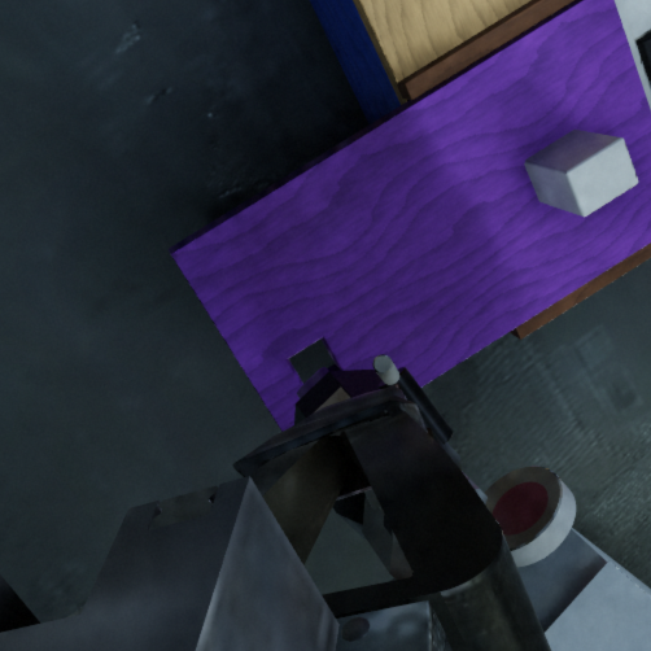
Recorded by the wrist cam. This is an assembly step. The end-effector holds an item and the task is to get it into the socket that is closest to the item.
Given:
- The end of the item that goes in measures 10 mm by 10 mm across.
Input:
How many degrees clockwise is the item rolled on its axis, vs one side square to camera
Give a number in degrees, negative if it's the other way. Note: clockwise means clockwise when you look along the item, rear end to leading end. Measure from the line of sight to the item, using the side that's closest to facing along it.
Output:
-5
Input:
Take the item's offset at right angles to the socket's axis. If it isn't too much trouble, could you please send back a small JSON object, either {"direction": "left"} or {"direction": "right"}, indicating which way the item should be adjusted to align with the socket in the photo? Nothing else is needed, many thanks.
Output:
{"direction": "right"}
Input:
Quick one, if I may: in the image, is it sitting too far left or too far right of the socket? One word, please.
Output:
left
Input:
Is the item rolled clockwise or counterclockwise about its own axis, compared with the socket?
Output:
counterclockwise
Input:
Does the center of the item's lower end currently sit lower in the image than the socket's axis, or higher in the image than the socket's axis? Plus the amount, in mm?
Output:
higher, 1.7 mm
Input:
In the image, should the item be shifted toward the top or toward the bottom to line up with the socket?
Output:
Toward the bottom
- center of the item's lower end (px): (318, 386)
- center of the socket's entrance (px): (315, 364)
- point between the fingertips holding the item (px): (415, 469)
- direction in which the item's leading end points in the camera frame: [-0.27, -0.35, 0.90]
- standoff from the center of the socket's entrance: 21.2 mm
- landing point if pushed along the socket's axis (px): (297, 360)
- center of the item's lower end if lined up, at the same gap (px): (337, 390)
